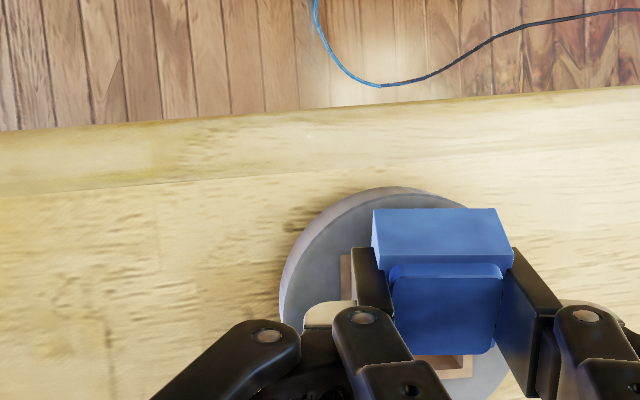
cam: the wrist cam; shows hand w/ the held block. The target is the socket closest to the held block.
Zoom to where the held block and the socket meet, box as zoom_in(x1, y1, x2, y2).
zoom_in(250, 10, 640, 400)
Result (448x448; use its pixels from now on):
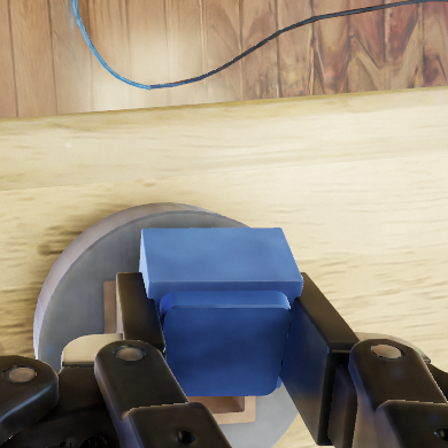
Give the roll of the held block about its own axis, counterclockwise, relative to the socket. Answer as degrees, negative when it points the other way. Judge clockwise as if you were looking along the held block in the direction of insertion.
+0.4
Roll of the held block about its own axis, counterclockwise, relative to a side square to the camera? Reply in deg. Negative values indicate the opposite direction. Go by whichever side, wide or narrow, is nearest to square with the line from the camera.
-15.6
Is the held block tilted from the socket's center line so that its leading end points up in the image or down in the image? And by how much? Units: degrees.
Up, 27.4 degrees
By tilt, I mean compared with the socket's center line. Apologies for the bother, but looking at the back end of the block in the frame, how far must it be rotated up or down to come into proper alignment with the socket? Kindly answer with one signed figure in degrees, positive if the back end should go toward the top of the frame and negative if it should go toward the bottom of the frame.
+27.4°
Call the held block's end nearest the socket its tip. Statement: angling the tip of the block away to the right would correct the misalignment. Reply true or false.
false
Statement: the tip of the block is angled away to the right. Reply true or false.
true
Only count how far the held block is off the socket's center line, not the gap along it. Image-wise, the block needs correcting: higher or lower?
Lower
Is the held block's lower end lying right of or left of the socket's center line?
Right
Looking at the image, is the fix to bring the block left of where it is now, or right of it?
The fix is to bring it left.
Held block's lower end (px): [205, 282]
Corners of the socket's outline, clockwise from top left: [115, 292], [245, 285], [244, 411], [117, 420]
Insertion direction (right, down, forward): [-0.12, -0.12, 0.99]
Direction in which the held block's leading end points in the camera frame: [-0.01, -0.56, 0.83]
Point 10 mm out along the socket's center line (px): [191, 365]
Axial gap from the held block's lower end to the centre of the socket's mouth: 9.7 mm
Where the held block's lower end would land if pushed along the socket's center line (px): [194, 274]
